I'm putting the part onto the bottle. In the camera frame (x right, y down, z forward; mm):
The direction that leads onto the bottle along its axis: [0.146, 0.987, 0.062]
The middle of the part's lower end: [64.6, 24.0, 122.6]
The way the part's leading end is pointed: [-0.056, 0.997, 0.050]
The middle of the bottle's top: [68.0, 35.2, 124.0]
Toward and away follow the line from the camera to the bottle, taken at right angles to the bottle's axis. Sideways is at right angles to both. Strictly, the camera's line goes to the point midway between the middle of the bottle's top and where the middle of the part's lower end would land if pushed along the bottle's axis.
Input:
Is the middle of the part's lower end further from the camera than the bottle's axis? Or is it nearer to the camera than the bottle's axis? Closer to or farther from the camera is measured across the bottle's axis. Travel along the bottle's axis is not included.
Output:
nearer
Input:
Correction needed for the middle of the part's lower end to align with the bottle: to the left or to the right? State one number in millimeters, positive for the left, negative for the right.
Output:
-1.3
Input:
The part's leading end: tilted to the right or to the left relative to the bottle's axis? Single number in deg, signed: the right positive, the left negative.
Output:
-10
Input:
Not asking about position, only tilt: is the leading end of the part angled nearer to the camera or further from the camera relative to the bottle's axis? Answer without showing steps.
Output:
nearer
